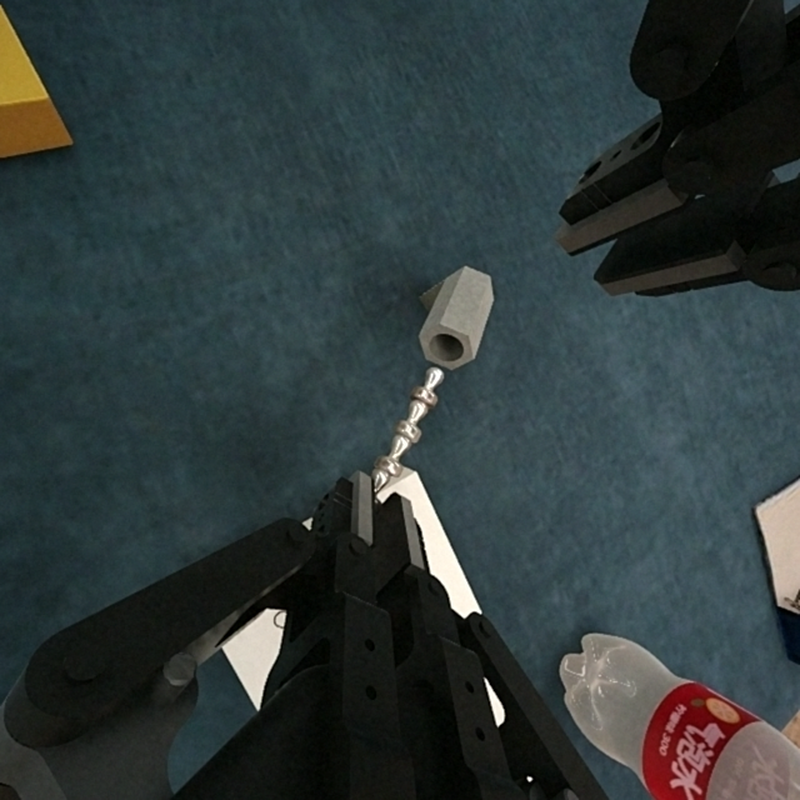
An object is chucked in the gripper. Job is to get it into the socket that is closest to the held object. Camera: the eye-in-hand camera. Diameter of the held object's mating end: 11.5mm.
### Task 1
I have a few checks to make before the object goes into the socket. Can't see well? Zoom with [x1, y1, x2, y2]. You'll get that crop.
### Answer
[320, 270, 510, 460]
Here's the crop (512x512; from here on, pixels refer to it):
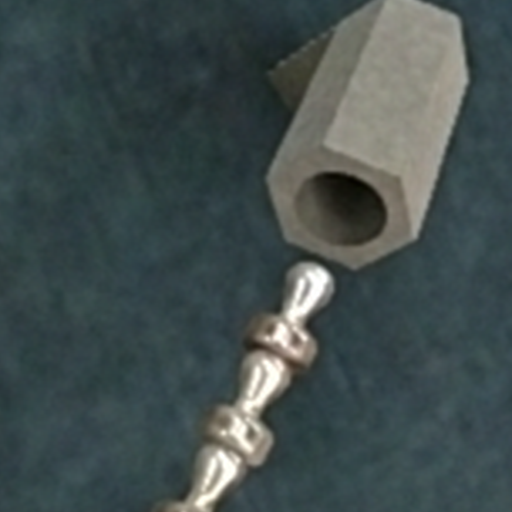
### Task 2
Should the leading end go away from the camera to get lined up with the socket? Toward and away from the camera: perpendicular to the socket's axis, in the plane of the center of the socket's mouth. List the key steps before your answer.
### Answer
Leading end at [316, 271], socket at [340, 210]
Gap along the axis ≈ 9.3 mm
Pushed straight in, it lands at [331, 232]
Its miss has a component of 24.3 px away from the camera
Scale that way ≈ 4.54 px/mm
Offset = 24.3 / 4.54 = 5.4 mm
Answer: No
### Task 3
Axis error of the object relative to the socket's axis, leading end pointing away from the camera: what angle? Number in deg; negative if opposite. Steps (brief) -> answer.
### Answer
If it were straight, the object would be seen about 46° from end-on
It's seen about 66° from end-on
Its rear end leans 66 - 46 = 20° away from the camera, so its leading end points toward the camera
Answer: -20
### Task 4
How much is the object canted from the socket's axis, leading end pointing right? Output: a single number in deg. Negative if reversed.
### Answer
5
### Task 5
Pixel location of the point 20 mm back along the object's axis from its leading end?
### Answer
[261, 379]
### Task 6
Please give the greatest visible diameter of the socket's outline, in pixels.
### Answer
96
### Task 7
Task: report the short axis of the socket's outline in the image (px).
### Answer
72
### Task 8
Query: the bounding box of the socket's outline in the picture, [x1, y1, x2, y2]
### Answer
[294, 171, 387, 246]
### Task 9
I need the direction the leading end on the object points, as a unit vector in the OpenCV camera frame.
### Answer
[0.44, -0.84, 0.30]
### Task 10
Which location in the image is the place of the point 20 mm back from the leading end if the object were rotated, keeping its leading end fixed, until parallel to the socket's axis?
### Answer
[279, 363]
